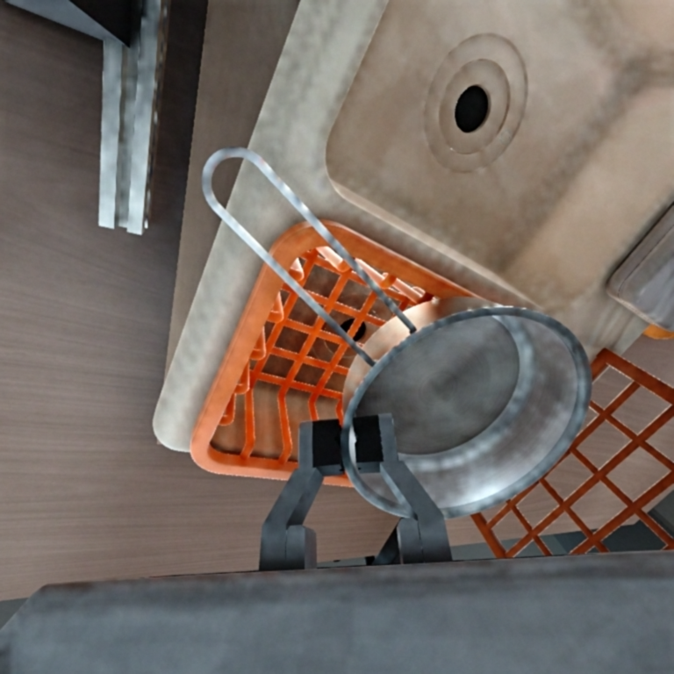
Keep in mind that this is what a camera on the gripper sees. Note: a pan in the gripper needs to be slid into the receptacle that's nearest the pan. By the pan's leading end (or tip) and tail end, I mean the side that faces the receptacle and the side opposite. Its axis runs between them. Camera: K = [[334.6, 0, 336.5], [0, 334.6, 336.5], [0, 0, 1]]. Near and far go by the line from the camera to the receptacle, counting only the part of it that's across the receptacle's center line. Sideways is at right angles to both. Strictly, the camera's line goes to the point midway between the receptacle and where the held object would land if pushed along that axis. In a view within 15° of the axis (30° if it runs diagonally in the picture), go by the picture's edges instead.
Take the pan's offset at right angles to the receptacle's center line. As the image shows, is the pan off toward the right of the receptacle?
Yes

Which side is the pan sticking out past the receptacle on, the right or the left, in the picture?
right

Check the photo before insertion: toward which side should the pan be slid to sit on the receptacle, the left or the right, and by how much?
The left, 21 mm

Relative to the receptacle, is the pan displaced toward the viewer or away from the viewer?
Toward the viewer

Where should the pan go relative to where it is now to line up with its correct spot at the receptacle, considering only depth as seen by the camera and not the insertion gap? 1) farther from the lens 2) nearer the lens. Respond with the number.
1

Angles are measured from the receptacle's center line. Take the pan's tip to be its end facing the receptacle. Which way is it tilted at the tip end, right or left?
right

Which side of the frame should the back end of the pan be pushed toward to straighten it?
Right

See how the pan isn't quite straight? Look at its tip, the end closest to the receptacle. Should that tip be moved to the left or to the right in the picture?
Left

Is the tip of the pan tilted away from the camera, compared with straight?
Yes
